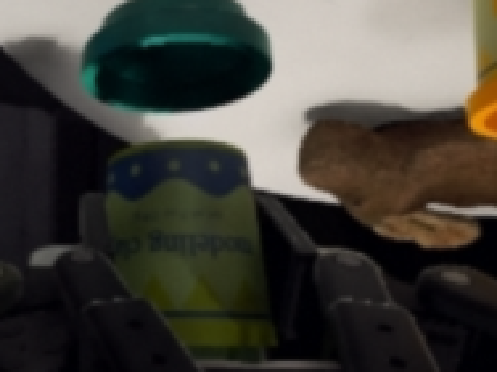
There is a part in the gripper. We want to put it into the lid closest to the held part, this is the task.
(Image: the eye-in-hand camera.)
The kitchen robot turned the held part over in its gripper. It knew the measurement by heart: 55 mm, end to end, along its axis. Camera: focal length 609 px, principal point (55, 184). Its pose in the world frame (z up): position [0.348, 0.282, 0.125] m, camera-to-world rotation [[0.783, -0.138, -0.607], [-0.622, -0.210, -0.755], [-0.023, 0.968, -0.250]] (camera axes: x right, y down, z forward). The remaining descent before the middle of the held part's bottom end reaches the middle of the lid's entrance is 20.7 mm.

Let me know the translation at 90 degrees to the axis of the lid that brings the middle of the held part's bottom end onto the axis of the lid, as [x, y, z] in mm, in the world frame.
[2.8, 5.2, 0.0]

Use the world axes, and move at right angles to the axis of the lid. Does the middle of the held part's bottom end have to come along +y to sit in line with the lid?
Yes

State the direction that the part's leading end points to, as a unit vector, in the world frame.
[-0.01, 0.01, -1.00]

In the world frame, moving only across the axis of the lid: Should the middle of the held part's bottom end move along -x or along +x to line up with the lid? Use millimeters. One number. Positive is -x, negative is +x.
-2.8

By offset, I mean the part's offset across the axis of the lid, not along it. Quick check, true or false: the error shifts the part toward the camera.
False

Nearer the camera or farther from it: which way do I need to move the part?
Nearer the camera.

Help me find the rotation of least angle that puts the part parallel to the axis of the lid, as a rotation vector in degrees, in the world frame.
[0, 0, 0]

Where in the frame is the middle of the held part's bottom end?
(176, 159)

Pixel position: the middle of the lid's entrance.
(174, 80)

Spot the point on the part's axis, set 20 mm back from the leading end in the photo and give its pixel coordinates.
(179, 231)

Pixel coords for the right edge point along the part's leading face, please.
(247, 156)

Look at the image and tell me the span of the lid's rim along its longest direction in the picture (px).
162

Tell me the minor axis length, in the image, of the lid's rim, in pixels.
66

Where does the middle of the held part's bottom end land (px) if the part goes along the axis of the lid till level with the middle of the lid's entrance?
(174, 89)

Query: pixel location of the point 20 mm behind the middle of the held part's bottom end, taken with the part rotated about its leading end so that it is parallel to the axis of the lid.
(178, 231)
